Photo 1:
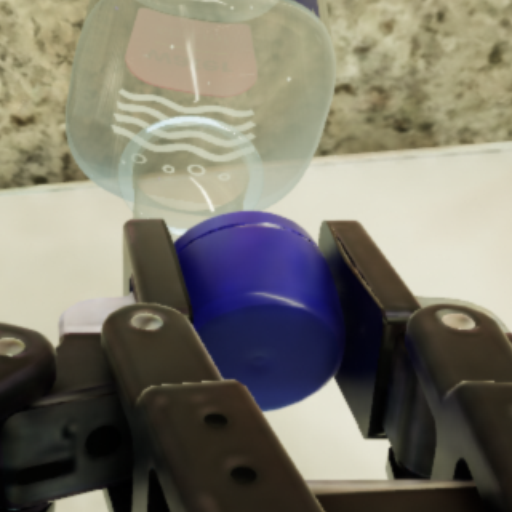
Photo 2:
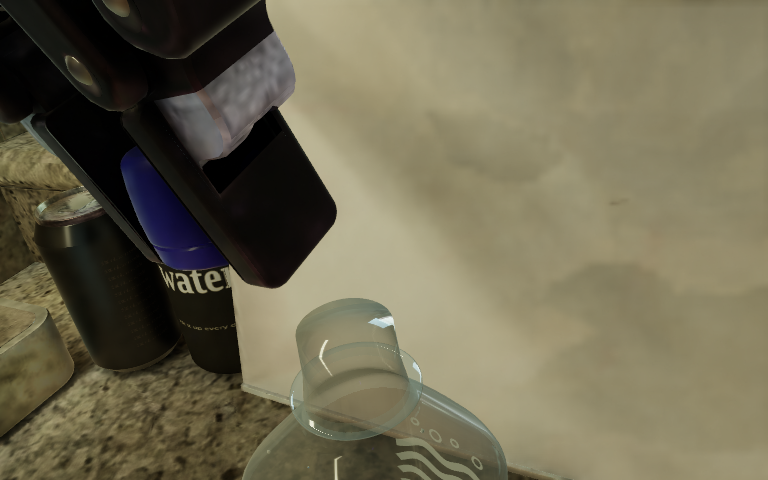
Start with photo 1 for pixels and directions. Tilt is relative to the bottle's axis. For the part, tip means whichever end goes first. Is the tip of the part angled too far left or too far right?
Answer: Too far left
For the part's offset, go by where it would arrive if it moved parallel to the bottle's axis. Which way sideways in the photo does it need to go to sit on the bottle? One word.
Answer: left
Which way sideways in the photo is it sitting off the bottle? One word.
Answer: right
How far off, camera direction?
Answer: 15.2 mm too close to the camera.
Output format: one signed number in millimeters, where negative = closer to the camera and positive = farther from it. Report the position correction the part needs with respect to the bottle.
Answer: 15.2
